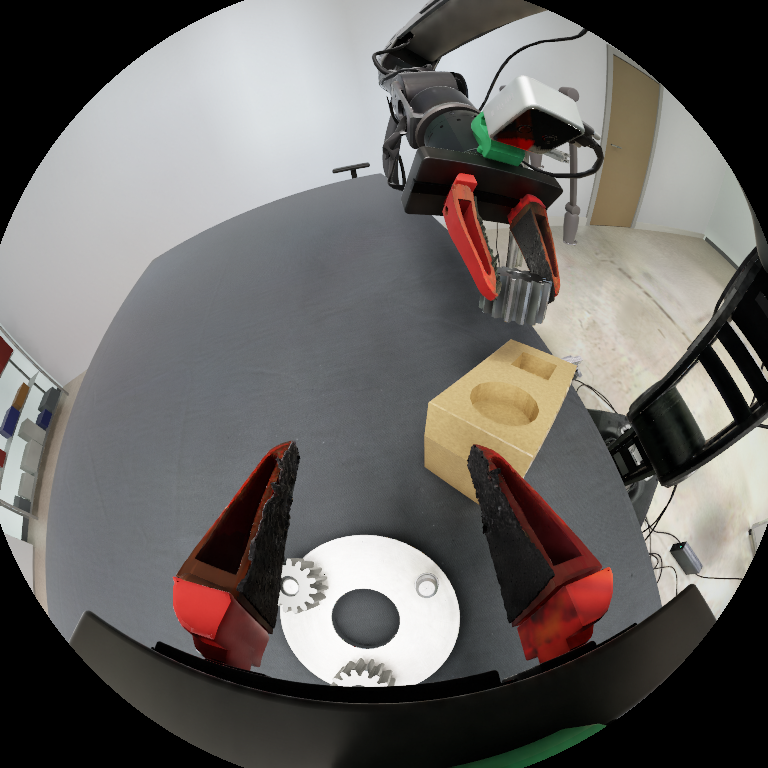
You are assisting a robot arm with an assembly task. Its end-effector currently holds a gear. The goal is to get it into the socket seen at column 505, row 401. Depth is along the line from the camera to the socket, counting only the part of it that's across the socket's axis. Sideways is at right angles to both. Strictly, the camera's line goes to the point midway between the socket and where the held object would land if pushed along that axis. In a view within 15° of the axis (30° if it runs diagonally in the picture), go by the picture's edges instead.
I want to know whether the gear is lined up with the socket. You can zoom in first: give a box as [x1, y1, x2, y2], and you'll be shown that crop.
[400, 230, 620, 450]
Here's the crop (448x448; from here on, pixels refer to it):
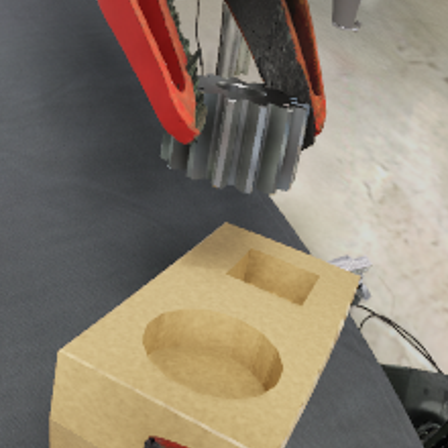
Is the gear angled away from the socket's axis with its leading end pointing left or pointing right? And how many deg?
0°
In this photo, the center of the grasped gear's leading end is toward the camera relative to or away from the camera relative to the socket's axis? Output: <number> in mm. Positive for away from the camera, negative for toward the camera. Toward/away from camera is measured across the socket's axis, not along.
31.6
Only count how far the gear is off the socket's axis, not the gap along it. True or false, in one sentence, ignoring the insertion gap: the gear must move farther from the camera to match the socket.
False, it must not move farther from the camera.
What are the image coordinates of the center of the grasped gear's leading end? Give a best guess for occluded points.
(227, 167)
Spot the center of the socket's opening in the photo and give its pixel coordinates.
(213, 349)
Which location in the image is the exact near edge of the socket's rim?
(202, 394)
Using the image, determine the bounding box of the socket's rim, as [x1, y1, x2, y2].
[142, 308, 283, 399]
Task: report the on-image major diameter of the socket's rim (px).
143 px
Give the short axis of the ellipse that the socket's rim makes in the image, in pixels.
83 px
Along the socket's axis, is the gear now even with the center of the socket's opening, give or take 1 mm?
No
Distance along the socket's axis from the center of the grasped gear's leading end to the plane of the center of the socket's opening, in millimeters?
44.6 mm
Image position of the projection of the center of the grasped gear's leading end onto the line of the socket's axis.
(250, 208)
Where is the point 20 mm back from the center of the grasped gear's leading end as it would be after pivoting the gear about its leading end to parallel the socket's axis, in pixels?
(238, 104)
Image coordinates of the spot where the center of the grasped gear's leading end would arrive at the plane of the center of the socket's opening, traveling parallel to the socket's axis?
(200, 292)
